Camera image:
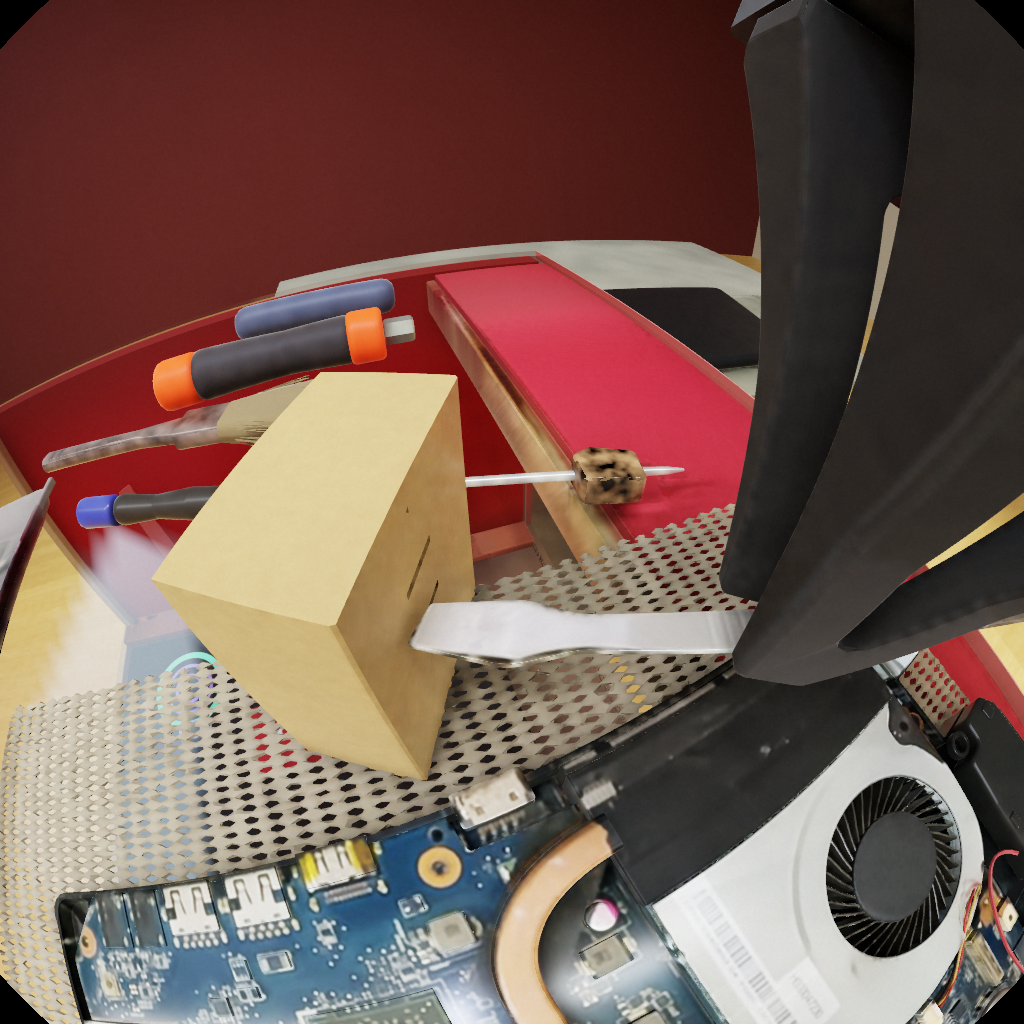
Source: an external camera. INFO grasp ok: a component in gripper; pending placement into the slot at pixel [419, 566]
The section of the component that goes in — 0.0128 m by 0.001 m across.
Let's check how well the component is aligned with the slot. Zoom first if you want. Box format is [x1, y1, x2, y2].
[360, 410, 800, 850]
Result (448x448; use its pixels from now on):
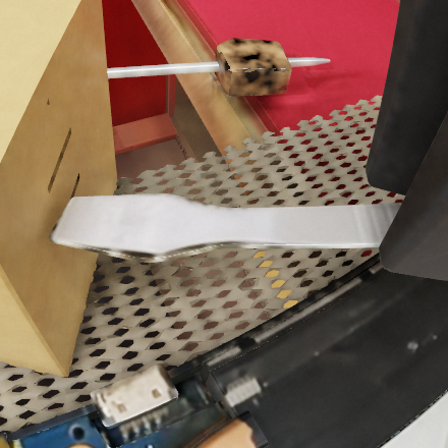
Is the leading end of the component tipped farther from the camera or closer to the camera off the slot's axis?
Farther
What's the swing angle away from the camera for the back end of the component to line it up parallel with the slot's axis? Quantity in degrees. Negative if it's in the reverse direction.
5
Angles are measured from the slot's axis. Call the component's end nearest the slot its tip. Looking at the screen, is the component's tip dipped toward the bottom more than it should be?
Yes
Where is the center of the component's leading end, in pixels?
x=56, y=219
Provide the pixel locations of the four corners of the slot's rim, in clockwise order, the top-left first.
x=70, y=126, x=71, y=132, x=49, y=194, x=47, y=188
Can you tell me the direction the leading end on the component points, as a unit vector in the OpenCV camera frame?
[-0.98, 0.01, 0.18]
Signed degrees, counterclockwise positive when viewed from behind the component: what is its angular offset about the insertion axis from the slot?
-12
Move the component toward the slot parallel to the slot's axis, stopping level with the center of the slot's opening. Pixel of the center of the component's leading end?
x=48, y=217
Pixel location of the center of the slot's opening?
x=60, y=158
